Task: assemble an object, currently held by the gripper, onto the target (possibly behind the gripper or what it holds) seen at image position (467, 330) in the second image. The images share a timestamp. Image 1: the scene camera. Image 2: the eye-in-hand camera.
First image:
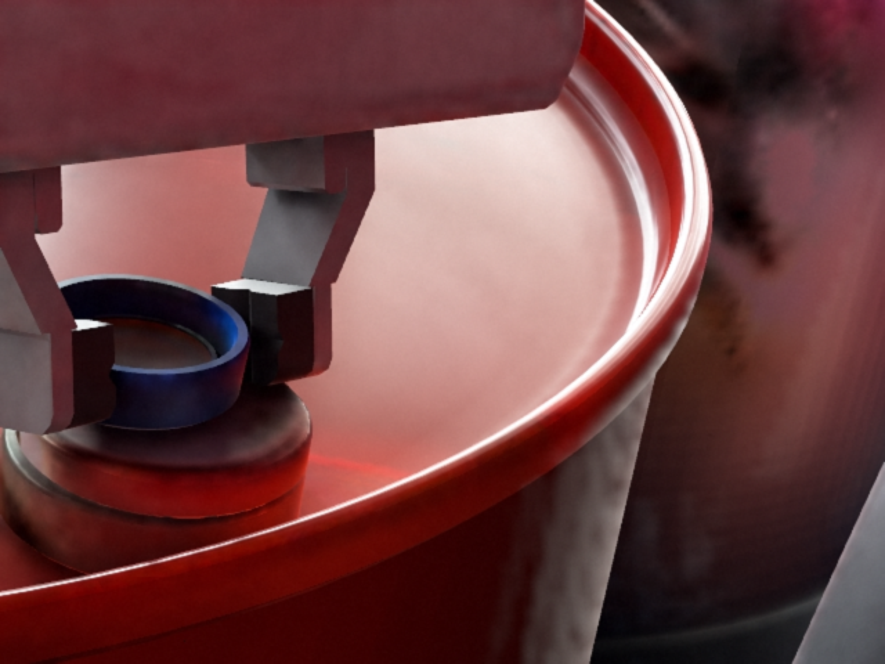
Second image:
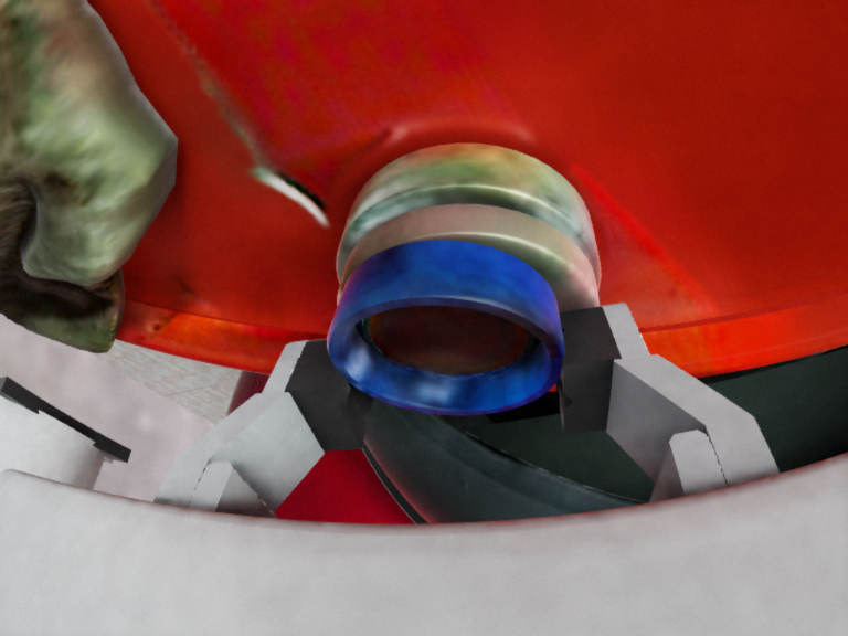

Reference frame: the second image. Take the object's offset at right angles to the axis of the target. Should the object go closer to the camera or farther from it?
Farther
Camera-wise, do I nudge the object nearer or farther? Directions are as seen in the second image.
farther
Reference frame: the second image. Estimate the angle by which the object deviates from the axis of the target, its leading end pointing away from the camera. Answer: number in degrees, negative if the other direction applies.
0
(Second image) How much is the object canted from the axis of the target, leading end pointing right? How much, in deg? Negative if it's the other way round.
0
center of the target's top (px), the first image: [167, 404]
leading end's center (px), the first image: [131, 380]
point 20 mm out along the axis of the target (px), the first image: [180, 307]
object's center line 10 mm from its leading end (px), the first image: [137, 332]
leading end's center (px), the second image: [449, 313]
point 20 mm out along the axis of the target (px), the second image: [460, 423]
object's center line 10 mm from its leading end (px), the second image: [445, 359]
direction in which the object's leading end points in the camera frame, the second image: [0.10, -0.81, 0.57]
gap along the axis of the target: 2 mm
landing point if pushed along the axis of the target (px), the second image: [450, 306]
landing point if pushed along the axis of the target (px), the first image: [130, 387]
